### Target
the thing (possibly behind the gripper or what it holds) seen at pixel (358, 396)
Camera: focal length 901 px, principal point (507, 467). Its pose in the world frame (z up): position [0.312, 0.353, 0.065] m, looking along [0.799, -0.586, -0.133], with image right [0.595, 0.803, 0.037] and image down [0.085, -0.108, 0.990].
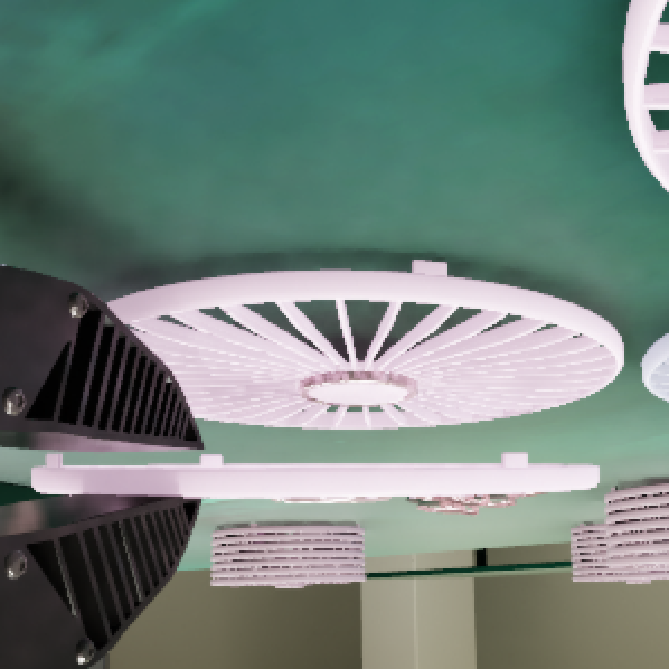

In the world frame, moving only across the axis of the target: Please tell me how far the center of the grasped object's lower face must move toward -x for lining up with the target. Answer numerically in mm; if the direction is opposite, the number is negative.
-4
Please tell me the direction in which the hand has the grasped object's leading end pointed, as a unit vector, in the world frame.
[-0.09, 0.11, -0.99]
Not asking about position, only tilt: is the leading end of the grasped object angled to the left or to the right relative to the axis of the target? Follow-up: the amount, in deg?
Right, 1°
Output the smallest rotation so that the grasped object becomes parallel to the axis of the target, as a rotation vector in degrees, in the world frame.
[-6, -5, 0]
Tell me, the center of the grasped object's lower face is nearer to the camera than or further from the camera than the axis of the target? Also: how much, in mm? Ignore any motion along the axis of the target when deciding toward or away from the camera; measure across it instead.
Hard to tell from this view: somewhere between 4 mm nearer and 8 mm further. A closer look or another angle would help.
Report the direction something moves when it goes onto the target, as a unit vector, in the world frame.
[0.00, 0.00, -1.00]
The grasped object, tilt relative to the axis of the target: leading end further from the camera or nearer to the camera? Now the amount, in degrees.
Nearer, 8°
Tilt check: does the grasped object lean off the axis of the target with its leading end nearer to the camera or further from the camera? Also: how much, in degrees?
Nearer, 8°
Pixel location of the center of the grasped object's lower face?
(331, 454)
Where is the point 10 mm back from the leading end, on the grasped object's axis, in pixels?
(331, 491)
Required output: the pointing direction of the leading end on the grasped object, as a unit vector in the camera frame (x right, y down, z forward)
[0.00, -1.00, -0.01]
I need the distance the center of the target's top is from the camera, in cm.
24.5 cm
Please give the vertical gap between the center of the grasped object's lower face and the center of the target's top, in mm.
15 mm
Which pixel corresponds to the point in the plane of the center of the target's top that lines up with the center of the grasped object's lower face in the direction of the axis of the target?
(331, 397)
